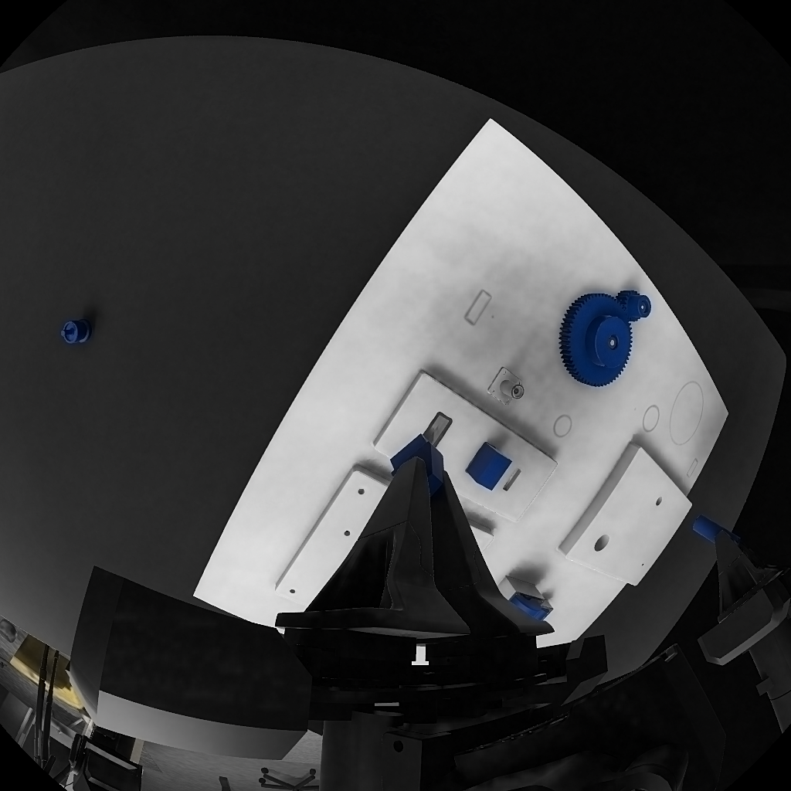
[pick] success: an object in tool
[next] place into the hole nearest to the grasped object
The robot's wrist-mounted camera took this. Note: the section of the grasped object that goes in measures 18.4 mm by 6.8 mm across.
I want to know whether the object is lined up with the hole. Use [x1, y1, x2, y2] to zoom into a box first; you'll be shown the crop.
[320, 320, 490, 490]
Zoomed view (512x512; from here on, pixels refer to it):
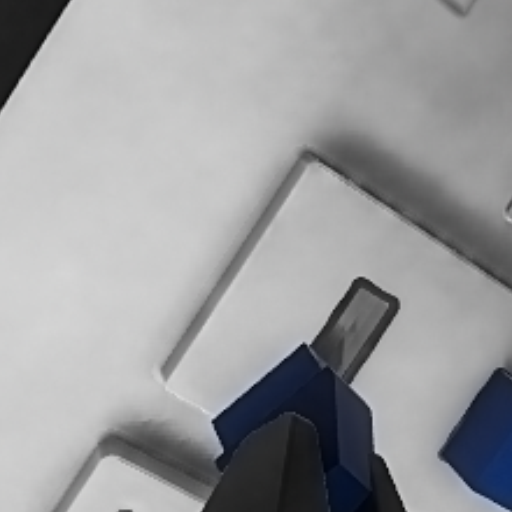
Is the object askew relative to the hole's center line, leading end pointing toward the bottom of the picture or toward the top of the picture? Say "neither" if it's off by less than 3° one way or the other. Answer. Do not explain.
Up
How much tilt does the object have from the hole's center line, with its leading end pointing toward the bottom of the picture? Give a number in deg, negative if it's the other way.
-12
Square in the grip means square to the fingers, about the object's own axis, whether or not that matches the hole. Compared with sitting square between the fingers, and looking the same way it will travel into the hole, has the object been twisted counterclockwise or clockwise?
clockwise
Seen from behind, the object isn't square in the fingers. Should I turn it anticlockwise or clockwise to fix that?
anticlockwise
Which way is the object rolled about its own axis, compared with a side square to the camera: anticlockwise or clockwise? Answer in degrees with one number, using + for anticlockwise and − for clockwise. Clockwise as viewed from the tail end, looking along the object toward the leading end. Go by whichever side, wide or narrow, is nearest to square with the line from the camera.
15
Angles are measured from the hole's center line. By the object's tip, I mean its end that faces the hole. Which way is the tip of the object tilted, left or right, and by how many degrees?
Left, 5 degrees
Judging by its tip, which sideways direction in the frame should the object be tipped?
Right
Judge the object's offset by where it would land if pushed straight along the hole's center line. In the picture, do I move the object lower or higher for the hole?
Move it lower in the picture.
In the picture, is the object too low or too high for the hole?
It's too high in the picture.
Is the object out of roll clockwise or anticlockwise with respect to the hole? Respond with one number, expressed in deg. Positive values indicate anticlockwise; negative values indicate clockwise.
-15
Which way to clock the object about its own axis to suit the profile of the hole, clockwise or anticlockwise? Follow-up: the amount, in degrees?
15° anticlockwise
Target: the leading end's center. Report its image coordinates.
(270, 394)
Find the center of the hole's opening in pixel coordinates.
(347, 339)
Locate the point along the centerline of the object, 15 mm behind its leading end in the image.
(302, 453)
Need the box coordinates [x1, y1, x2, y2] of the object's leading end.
[210, 341, 330, 444]
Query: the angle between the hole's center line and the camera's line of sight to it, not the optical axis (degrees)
25
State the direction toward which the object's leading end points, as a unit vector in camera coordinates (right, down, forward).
[-0.26, -0.41, 0.87]
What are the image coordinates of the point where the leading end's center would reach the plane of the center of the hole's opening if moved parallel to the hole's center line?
(227, 323)
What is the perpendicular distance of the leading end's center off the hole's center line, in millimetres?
23.1
